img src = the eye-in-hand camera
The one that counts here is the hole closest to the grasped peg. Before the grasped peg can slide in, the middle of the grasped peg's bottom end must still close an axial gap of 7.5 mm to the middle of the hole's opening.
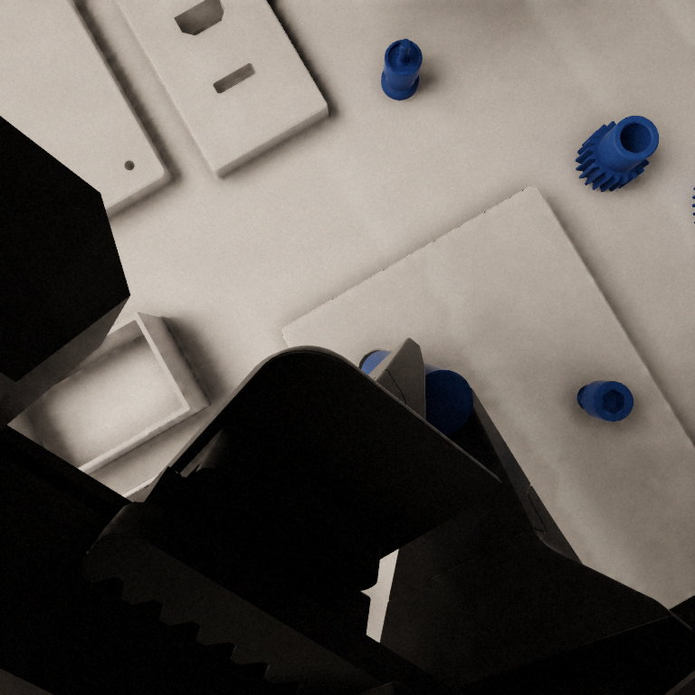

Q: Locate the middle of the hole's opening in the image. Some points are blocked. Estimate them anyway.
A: [381, 372]
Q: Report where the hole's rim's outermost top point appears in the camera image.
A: [381, 348]
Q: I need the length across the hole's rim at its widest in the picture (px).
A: 48 px
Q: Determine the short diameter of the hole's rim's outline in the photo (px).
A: 47 px
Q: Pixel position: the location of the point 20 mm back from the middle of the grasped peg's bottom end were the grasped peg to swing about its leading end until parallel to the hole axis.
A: [386, 375]
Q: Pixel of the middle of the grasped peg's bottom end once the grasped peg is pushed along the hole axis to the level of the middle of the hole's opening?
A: [382, 373]
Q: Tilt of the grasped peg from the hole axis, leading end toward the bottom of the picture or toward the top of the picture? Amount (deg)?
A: up, 7°
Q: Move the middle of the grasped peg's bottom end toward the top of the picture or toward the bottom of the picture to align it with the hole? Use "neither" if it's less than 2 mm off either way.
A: neither
